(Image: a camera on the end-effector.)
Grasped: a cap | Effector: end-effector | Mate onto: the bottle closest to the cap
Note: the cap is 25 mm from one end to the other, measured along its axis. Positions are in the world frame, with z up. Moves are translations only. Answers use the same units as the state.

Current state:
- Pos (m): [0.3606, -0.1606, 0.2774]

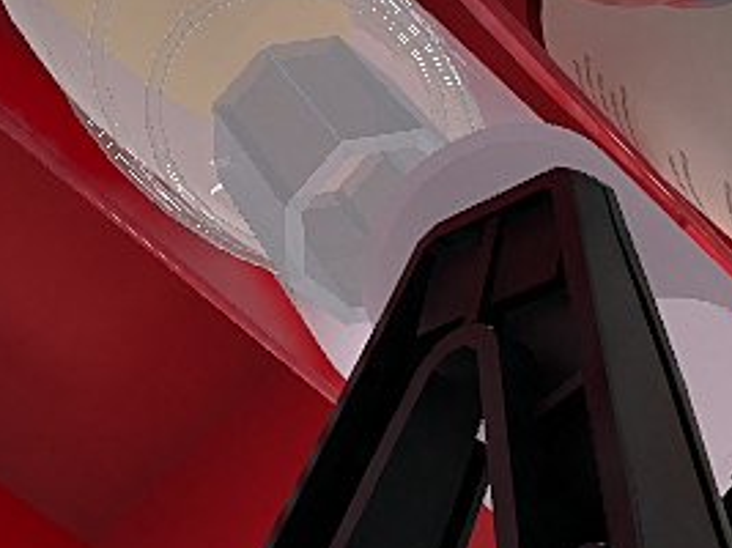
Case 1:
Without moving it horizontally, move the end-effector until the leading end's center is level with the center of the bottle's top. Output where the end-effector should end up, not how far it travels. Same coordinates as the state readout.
[0.3606, -0.1606, 0.2677]
